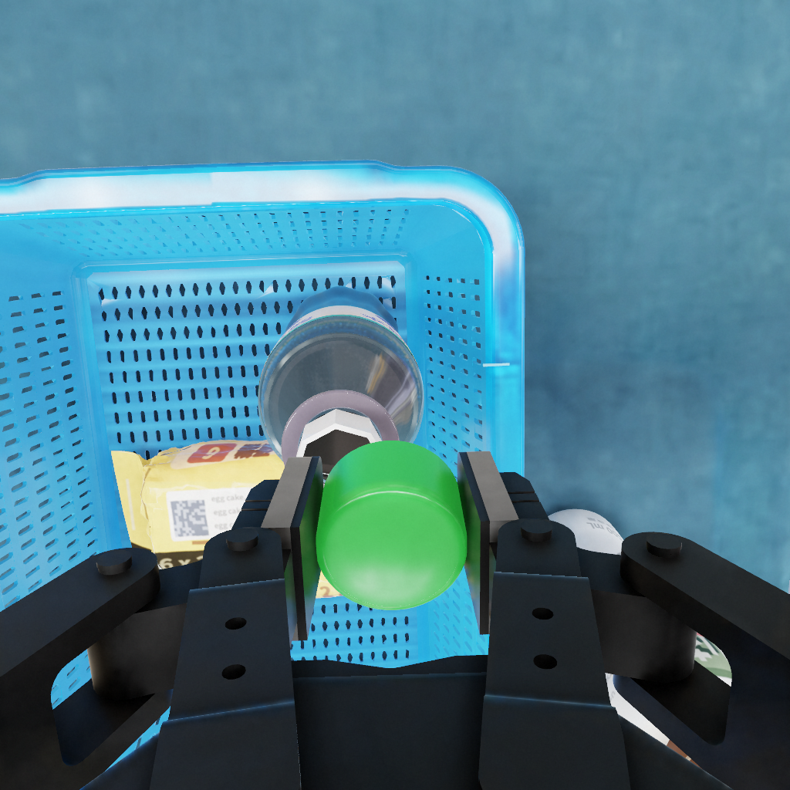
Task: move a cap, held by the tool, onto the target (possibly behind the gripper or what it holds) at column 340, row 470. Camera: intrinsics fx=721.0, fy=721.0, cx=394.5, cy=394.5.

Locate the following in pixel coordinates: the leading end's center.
(391,501)
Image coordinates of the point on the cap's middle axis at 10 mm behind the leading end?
(391,527)
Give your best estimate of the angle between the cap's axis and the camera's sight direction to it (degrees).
32
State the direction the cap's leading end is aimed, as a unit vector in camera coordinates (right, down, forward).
[-0.01, -0.40, 0.92]
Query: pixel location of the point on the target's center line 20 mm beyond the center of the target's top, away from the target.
(340,497)
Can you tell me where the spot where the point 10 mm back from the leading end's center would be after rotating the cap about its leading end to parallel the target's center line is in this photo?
(394,518)
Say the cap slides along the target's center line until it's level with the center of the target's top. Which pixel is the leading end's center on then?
(384,460)
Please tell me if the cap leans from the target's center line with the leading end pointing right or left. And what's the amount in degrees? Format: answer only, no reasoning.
4 degrees right
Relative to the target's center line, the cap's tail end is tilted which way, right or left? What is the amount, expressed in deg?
4 degrees left
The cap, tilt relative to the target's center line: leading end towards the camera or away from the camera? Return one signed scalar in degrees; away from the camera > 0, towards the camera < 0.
-11
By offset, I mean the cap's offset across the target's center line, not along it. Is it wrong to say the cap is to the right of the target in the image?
No
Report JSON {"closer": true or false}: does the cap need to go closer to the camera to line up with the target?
{"closer": false}
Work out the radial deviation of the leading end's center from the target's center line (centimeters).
1.17
